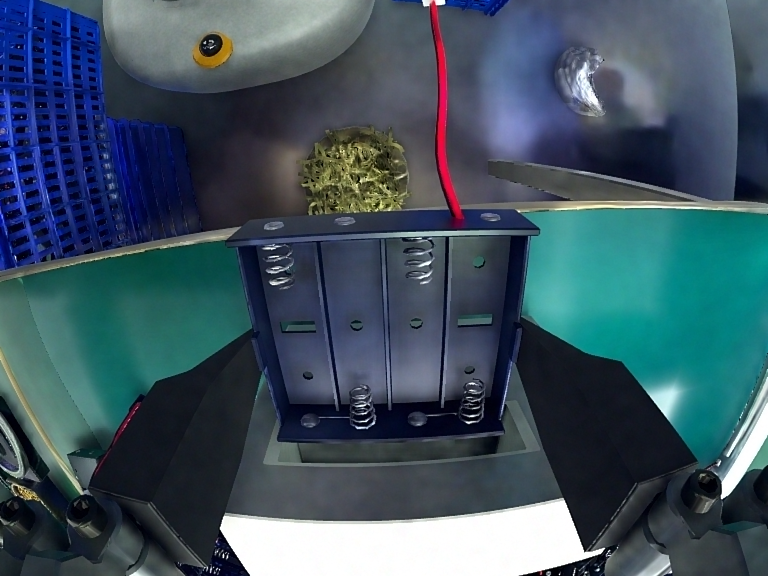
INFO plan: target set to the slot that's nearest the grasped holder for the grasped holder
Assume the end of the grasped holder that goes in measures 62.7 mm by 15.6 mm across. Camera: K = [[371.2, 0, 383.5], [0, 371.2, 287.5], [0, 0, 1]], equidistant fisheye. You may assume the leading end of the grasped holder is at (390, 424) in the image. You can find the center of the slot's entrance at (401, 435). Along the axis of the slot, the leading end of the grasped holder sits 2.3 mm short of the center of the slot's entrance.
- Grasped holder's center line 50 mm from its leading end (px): (383, 258)
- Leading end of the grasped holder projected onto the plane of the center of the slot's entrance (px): (390, 430)
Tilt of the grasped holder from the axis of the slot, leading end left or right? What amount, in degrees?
Right, 1°
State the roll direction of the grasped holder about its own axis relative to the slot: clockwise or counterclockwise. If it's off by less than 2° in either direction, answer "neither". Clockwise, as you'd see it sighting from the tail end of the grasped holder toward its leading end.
neither
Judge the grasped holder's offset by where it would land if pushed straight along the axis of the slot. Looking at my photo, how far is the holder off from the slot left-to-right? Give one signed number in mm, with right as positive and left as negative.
-3 mm
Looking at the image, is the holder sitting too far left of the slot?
Yes
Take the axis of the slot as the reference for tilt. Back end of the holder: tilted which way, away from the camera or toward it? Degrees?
Toward the camera, 4°
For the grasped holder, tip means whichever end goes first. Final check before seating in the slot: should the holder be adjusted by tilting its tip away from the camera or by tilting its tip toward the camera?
It should be adjusted by tilting its tip 4° toward the camera.
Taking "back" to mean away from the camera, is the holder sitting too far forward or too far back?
too far back
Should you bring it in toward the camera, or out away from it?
In toward the camera
